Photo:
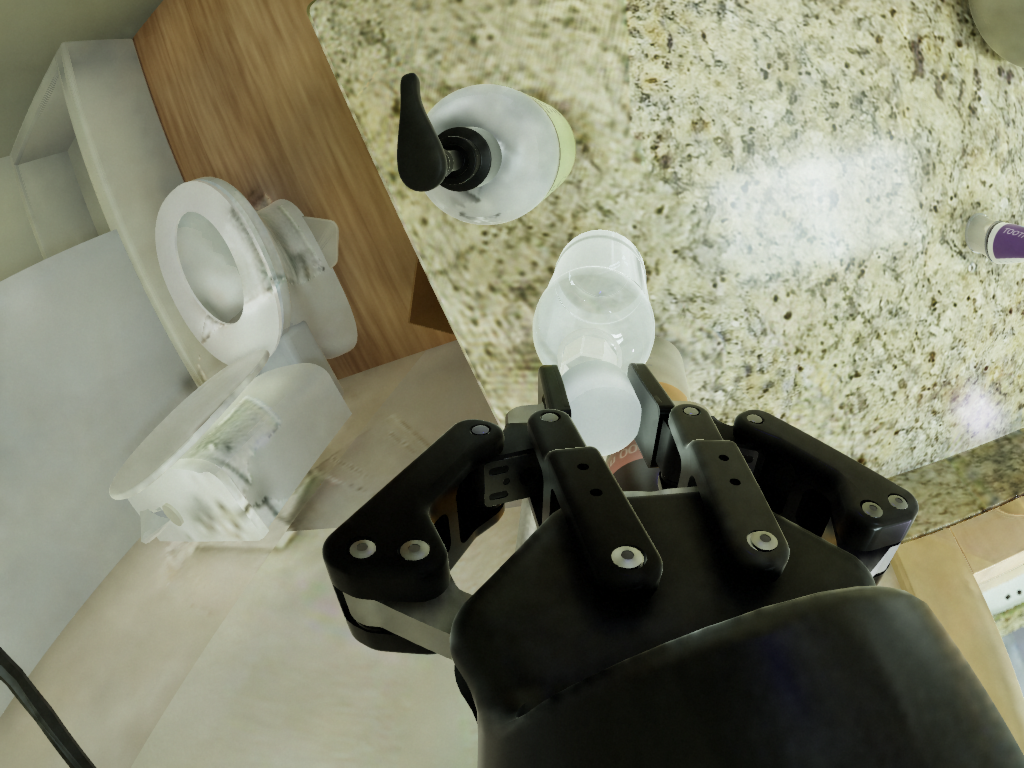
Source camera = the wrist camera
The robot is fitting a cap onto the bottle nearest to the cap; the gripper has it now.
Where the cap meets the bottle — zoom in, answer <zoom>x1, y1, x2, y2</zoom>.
<zoom>530, 320, 660, 450</zoom>
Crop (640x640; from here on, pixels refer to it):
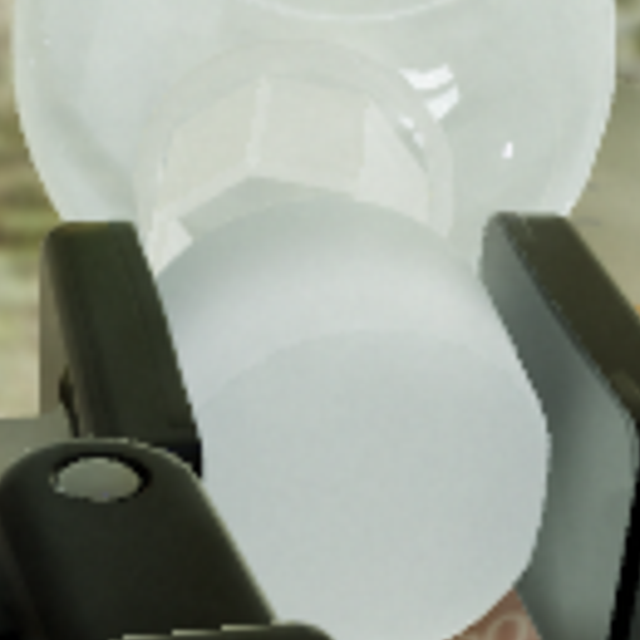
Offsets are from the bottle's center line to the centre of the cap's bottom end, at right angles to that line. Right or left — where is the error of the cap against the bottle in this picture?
Right
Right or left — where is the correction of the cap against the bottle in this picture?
Left
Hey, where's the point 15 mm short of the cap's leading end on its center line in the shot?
(346, 484)
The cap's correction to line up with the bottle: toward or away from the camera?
Away
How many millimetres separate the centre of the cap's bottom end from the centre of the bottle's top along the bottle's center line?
16.8 mm
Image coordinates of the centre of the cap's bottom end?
(307, 373)
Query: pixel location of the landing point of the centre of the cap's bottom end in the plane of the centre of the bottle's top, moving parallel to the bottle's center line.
(320, 264)
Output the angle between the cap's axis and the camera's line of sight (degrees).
32°
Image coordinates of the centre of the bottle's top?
(280, 289)
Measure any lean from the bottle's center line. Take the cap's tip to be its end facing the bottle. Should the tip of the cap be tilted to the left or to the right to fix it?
The tip should be tilted to the right.
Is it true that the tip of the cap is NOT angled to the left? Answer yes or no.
no
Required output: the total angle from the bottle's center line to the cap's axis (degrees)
14°
